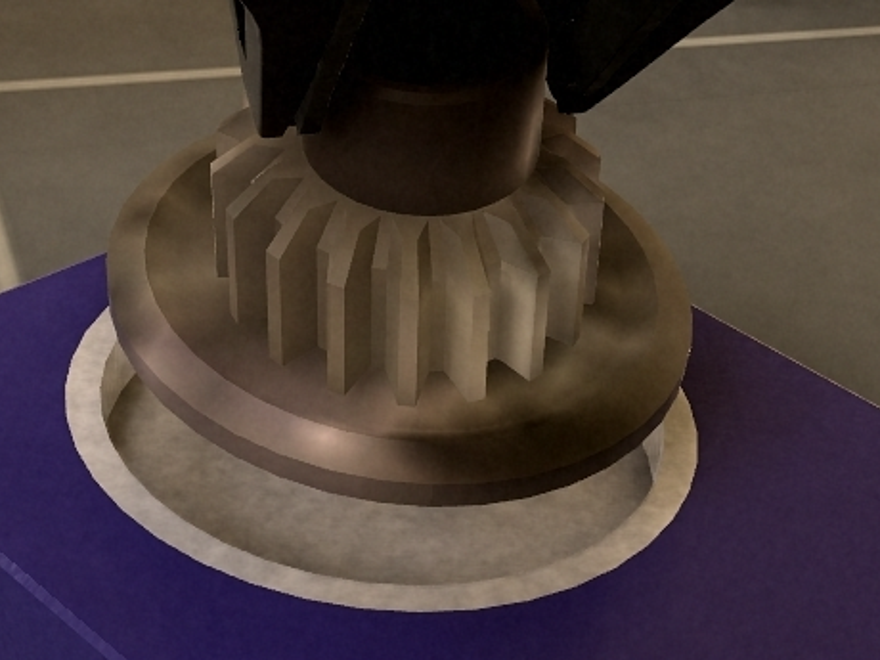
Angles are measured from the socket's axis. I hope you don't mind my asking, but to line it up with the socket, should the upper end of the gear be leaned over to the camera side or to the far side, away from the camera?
Far side
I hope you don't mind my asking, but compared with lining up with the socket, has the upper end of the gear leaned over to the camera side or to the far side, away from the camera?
Camera side
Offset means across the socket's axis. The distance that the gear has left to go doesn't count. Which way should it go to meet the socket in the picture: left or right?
Left
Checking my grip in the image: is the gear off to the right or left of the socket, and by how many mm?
Right, 1.2 mm
